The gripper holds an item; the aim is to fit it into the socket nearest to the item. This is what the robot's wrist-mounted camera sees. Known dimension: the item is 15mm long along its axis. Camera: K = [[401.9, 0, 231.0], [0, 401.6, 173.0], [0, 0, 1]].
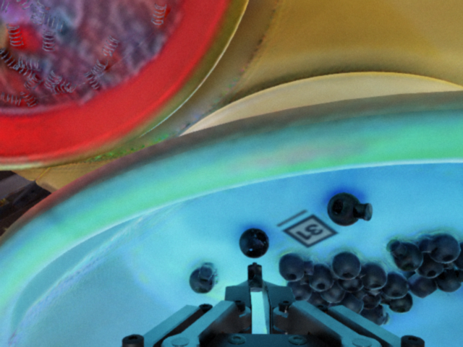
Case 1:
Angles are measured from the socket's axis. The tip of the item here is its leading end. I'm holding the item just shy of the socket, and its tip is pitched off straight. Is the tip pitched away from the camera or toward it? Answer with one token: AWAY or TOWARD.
TOWARD
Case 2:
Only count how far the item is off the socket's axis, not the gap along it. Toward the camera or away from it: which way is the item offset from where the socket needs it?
Toward
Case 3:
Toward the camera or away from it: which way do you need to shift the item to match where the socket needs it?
Away
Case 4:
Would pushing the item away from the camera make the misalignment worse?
No
